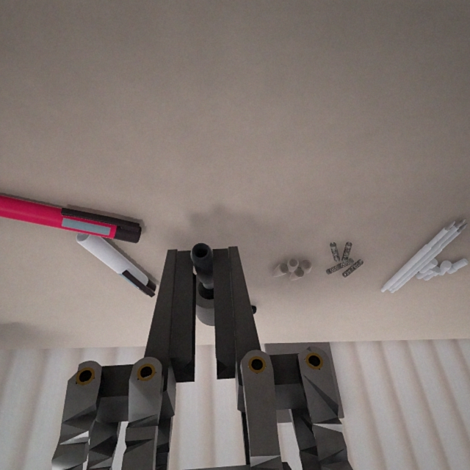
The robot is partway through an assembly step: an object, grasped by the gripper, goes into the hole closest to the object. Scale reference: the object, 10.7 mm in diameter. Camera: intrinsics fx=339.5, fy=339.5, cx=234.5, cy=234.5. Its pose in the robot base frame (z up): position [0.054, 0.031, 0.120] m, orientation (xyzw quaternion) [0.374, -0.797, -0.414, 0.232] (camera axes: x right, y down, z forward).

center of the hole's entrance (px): (210, 287)
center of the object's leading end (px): (209, 282)
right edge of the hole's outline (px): (222, 285)
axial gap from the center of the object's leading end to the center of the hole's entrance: 21.7 mm
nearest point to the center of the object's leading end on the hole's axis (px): (206, 272)
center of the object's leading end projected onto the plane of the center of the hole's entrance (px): (212, 297)

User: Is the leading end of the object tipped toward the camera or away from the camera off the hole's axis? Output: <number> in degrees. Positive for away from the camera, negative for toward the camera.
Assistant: 9

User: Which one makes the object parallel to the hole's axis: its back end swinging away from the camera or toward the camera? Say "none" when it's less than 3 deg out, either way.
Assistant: away

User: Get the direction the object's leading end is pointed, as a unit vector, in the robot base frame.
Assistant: [-0.79, 0.59, -0.16]

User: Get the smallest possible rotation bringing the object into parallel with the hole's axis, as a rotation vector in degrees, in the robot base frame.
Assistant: [6, 8, 0]

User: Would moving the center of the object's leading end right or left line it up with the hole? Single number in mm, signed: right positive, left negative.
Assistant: -0.5

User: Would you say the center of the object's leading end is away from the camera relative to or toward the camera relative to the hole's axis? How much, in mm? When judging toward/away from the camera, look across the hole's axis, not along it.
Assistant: 6.7 mm toward

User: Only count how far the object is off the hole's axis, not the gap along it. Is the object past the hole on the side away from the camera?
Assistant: No

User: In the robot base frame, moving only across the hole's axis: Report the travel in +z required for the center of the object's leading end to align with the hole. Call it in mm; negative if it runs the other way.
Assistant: -6.5
